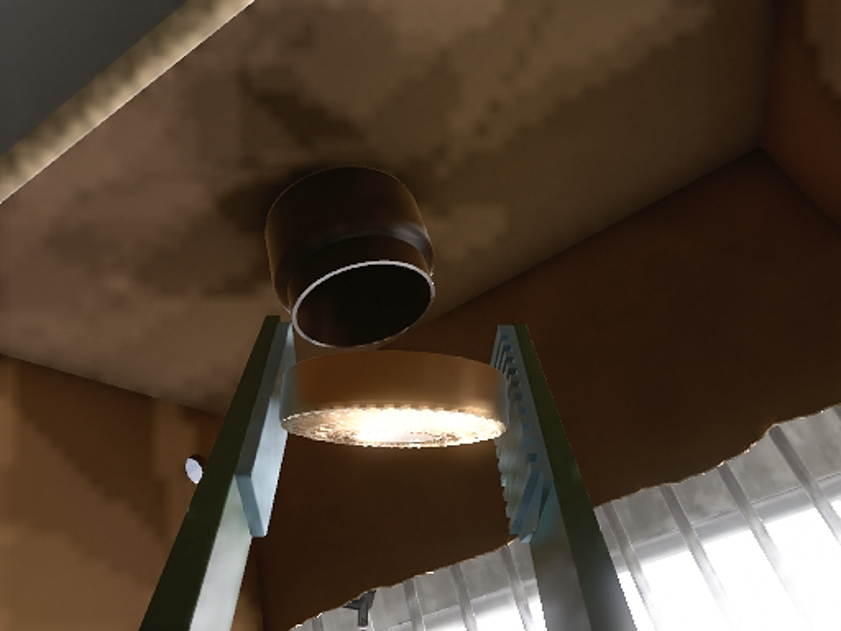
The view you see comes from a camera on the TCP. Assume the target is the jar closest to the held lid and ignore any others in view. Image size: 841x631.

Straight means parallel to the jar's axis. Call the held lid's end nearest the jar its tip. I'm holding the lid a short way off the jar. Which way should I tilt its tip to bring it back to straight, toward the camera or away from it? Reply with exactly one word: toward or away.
away
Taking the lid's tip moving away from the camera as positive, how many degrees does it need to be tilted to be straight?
11°
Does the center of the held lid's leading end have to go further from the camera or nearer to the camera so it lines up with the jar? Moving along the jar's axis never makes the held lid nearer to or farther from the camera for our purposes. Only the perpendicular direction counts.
Further
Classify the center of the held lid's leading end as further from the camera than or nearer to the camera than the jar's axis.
Nearer
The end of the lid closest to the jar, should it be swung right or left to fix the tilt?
It should be swung left.
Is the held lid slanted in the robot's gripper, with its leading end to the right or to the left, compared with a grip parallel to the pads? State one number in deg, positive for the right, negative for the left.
0
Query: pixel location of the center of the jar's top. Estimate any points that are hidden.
(365, 309)
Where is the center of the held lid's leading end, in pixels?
(396, 382)
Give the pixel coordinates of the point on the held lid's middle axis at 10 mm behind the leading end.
(394, 422)
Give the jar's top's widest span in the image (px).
146 px
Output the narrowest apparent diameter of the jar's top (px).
82 px
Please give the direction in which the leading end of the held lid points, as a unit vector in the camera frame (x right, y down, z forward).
[0.01, -0.93, 0.36]
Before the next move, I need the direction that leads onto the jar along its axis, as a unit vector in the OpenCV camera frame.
[-0.27, -0.81, 0.52]
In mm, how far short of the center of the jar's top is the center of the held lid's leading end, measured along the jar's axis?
38 mm
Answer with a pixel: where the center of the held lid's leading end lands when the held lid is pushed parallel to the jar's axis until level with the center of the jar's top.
(363, 267)
